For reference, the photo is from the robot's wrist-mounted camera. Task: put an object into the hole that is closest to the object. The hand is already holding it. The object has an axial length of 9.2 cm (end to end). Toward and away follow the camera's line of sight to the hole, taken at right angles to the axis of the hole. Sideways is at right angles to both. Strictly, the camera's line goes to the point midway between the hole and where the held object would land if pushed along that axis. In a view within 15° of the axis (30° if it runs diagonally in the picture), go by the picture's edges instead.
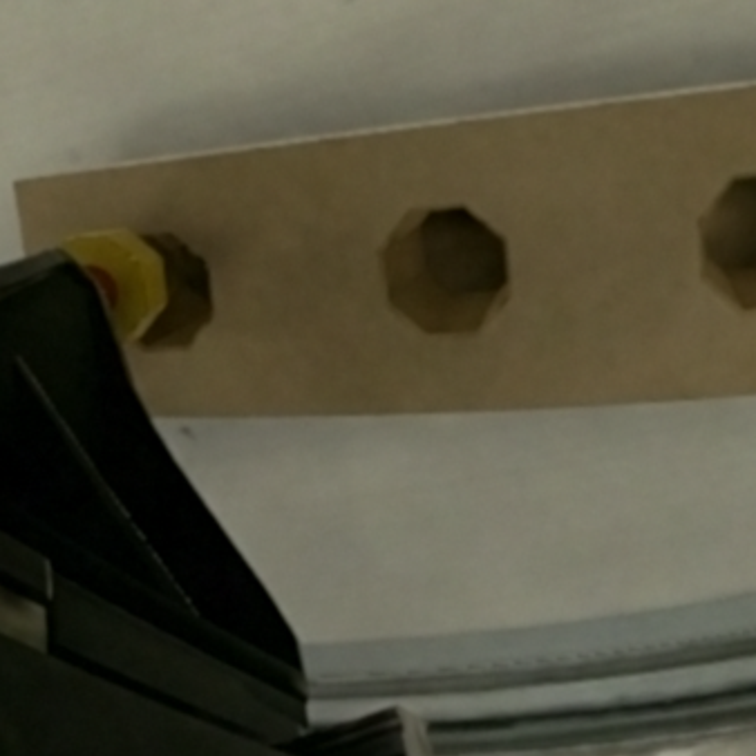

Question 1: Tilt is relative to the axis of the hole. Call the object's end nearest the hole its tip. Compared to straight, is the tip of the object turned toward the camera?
No

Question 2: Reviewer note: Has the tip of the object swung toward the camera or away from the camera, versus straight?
The tip has swung 10.5° away from the camera.

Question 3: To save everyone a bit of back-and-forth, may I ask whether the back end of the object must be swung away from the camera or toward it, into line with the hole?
Away

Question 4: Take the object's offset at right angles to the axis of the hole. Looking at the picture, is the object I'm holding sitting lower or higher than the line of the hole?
higher
